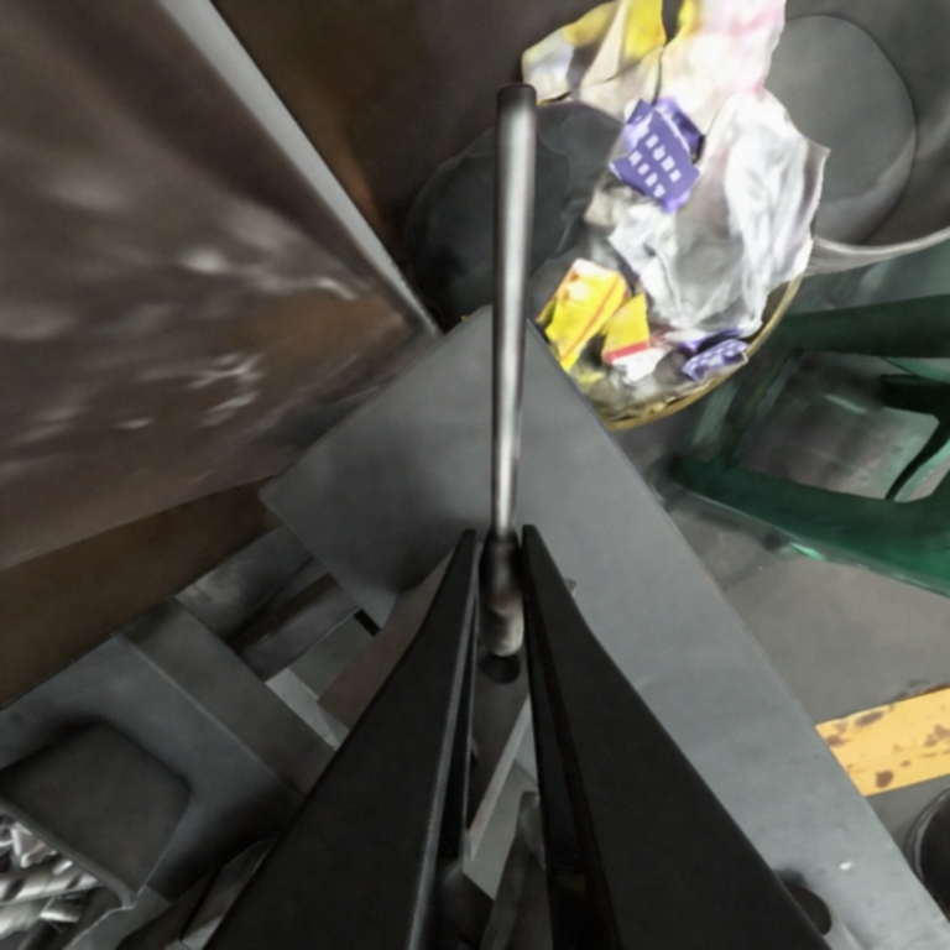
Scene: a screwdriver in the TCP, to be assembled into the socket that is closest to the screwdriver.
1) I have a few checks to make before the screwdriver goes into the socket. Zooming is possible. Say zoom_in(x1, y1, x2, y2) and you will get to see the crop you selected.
zoom_in(360, 500, 600, 740)
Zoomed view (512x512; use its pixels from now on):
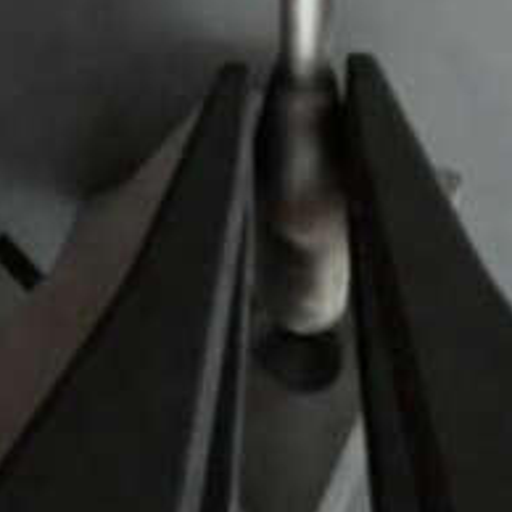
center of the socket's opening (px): (294, 345)
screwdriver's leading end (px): (297, 290)
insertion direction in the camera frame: [0.02, 0.85, 0.53]
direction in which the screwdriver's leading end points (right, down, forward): [0.02, 0.81, 0.58]
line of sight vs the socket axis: 29 deg
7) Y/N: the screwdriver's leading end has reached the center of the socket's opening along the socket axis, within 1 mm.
no
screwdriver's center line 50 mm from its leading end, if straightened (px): (305, 39)
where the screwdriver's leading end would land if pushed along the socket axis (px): (296, 315)
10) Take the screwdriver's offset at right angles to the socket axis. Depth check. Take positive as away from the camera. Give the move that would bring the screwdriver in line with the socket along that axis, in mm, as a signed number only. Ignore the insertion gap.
-4.9
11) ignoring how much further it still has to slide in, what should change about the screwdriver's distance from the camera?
make it closer
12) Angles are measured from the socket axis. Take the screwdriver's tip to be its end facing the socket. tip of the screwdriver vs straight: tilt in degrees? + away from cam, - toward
+3°
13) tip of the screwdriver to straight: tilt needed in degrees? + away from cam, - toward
-3°
